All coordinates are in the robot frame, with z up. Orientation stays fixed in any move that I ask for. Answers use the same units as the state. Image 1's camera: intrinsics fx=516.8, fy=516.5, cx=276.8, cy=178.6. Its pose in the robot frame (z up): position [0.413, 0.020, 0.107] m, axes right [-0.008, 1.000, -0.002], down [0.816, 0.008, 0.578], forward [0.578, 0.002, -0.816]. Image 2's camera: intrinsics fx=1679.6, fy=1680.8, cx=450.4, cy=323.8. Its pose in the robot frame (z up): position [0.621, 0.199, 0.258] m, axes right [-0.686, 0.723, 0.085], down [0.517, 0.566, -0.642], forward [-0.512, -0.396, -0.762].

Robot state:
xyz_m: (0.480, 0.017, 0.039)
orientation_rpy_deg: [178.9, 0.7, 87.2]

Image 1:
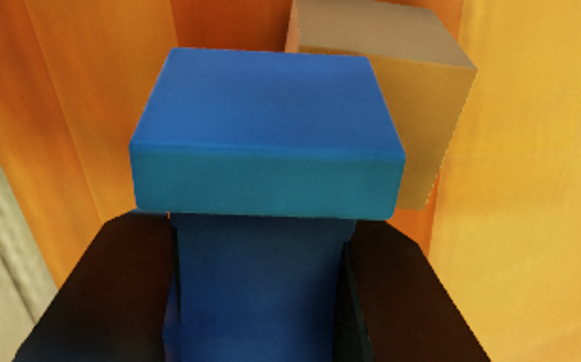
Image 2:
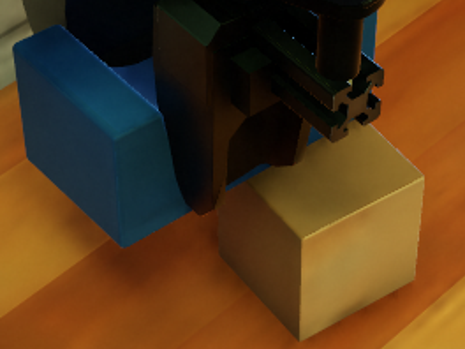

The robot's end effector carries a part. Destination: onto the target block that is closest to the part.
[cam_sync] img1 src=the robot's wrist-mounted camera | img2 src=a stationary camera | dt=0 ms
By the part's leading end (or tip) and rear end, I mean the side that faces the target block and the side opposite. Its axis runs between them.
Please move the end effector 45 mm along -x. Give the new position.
(0.435, 0.017, 0.039)
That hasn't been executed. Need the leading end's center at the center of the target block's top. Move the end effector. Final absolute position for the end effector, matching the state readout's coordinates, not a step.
(0.466, 0.035, 0.036)
